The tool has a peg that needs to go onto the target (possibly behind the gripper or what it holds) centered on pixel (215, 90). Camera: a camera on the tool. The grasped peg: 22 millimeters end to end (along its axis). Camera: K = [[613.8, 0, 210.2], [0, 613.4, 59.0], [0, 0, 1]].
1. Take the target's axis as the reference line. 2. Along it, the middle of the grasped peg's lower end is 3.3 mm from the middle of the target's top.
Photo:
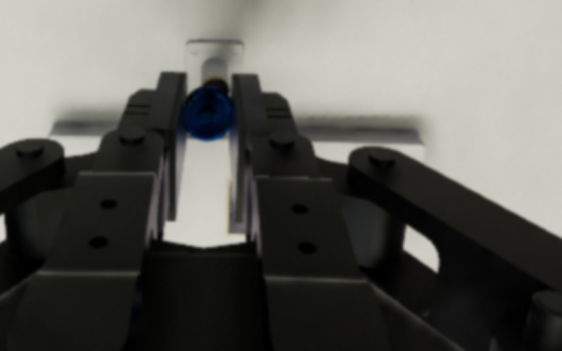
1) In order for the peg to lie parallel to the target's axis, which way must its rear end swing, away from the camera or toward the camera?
Away
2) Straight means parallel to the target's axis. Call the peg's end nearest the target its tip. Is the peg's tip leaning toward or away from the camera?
It's leaning away from the camera.
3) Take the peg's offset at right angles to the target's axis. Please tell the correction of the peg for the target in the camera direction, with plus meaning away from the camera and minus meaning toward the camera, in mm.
-4.4 mm
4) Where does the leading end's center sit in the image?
[208, 110]
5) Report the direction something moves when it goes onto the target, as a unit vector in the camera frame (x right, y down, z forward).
[0.01, -0.36, 0.93]
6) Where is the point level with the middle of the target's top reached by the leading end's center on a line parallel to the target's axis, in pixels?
[208, 105]
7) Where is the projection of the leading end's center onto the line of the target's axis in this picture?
[215, 95]
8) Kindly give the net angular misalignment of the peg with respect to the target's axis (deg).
21.4 deg
